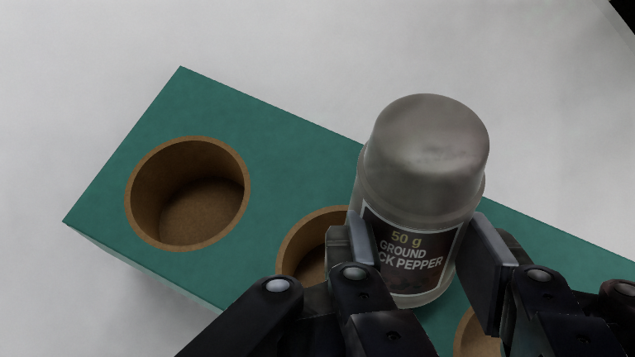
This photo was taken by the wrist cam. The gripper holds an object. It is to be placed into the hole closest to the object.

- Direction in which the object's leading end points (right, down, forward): [-0.03, 0.60, 0.80]
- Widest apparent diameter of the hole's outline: 125 px
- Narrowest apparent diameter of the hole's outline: 121 px
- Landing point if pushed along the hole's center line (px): (393, 261)
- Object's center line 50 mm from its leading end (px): (420, 172)
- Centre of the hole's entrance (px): (343, 268)

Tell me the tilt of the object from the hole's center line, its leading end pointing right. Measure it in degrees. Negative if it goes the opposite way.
-1

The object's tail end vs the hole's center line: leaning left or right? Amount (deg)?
Right, 1 degree
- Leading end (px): (395, 253)
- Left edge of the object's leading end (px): (337, 242)

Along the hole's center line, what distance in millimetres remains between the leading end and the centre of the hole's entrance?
Unclear when looking along the axis: probably 1 to 23 mm. A side view would settle it.
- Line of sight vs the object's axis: 30 degrees

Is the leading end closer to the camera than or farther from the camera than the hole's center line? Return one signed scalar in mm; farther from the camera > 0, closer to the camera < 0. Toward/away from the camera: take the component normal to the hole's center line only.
6.6

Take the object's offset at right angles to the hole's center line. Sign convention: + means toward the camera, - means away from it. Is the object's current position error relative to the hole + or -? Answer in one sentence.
The error is -.

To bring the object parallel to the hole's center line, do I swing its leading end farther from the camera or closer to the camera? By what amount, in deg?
Farther, 13 degrees
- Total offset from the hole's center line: 19.7 mm
